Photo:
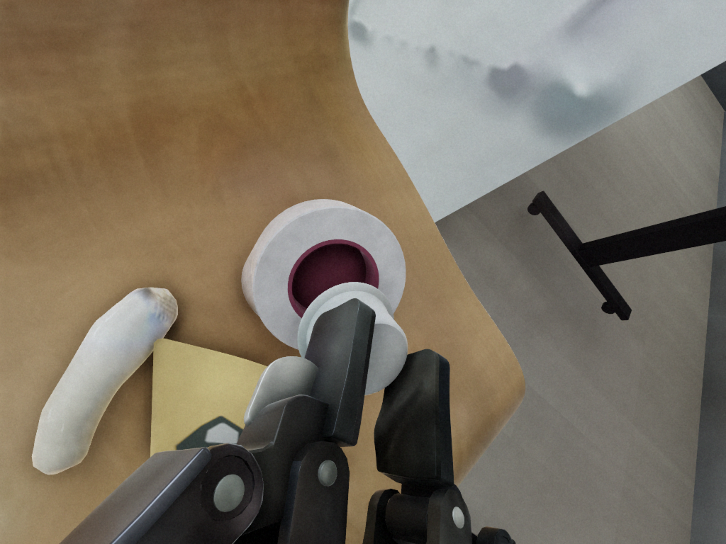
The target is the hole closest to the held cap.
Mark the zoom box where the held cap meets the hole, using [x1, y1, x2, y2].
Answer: [170, 140, 410, 380]
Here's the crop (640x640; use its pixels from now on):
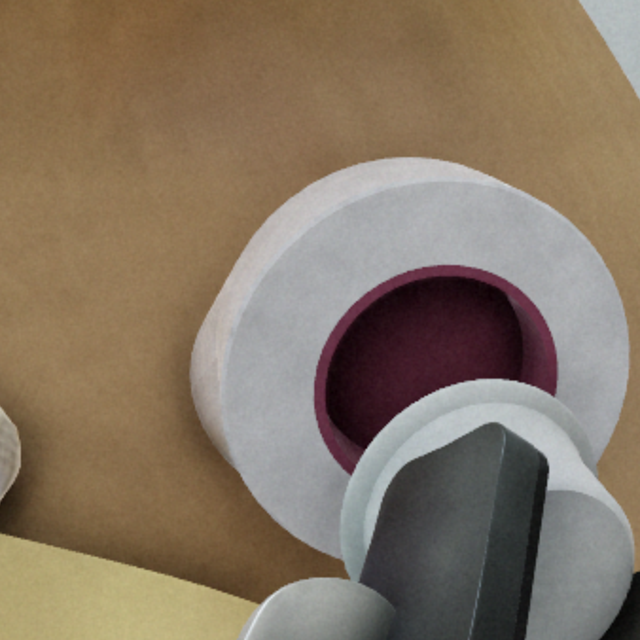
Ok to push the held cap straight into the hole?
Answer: No. Tilt the held cap's tail end 4° left and 3° down in the image, pivoting on its leading end. Shift the held cap 4 mm right and 5 mm up in the image. Then guide it straight in.
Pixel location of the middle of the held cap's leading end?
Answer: (475, 509)
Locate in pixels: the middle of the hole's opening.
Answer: (441, 388)
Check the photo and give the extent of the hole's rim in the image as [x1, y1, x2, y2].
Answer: [325, 276, 548, 492]
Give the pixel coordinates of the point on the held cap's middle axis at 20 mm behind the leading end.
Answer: (533, 578)
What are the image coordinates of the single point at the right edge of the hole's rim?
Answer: (548, 374)
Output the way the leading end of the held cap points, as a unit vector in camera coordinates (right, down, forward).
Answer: [-0.40, -0.26, 0.88]
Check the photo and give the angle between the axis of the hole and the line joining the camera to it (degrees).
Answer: 26°
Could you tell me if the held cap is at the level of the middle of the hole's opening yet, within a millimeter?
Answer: No
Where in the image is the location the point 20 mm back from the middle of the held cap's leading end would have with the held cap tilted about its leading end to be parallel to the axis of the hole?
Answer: (522, 588)
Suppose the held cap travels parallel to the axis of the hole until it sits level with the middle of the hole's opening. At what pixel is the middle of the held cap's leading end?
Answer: (420, 419)
